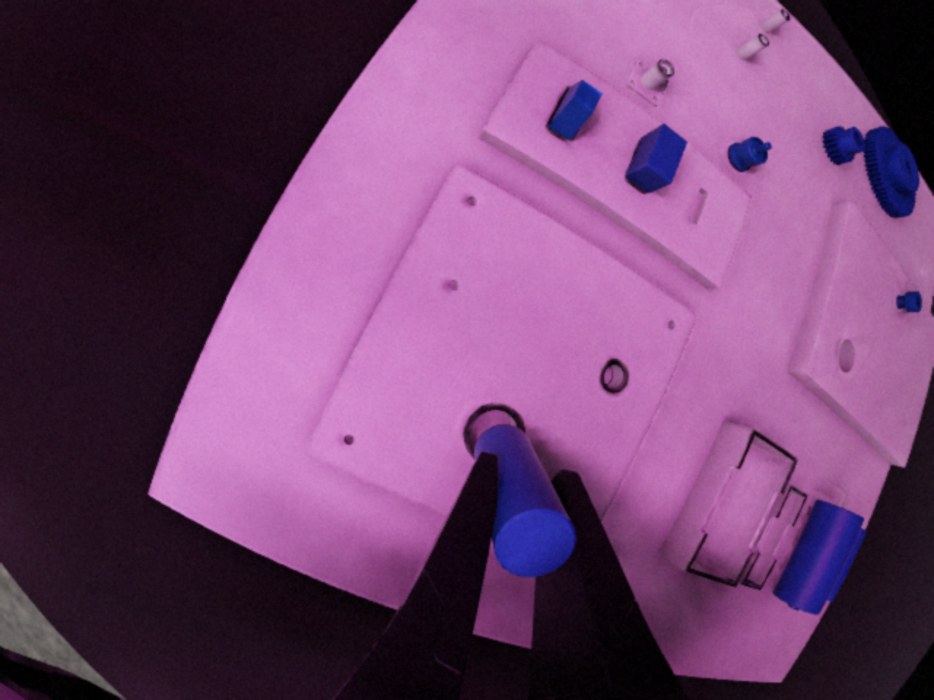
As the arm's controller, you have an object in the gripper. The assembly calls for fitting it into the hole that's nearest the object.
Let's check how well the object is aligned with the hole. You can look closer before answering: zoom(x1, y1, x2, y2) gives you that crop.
zoom(380, 380, 610, 610)
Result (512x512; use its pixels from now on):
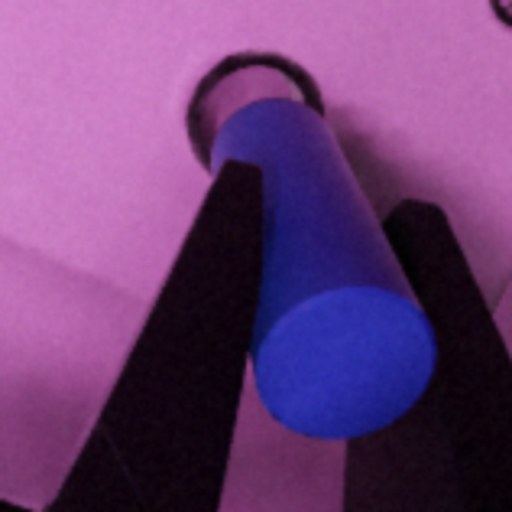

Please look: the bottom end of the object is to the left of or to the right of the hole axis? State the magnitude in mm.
Left, 5.4 mm

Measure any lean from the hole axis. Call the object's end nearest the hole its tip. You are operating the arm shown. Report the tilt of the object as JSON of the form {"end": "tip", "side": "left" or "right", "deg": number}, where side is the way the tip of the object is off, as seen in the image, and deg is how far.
{"end": "tip", "side": "right", "deg": 8}

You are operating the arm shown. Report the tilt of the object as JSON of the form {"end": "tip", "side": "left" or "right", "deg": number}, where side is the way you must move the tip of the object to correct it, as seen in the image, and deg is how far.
{"end": "tip", "side": "left", "deg": 8}

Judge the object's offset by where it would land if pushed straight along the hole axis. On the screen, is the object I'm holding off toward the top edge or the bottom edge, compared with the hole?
top

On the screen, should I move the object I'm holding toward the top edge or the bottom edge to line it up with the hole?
bottom

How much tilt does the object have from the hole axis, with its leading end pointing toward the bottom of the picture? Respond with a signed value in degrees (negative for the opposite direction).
-8

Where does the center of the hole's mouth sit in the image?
(255, 120)

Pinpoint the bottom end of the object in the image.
(272, 155)

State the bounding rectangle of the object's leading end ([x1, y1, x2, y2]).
[210, 96, 334, 212]

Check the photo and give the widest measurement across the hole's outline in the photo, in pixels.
111 px

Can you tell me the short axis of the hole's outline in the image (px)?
103 px

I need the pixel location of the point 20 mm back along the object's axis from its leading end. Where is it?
(296, 223)

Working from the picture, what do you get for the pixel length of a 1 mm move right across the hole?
6.3

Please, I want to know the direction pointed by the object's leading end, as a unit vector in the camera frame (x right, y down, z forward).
[-0.06, -0.18, 0.98]

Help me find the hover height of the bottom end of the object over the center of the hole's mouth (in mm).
28.6 mm

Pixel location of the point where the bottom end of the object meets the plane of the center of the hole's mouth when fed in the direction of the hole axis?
(221, 109)

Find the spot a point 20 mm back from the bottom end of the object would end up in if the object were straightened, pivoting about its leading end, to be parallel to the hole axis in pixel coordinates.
(322, 199)
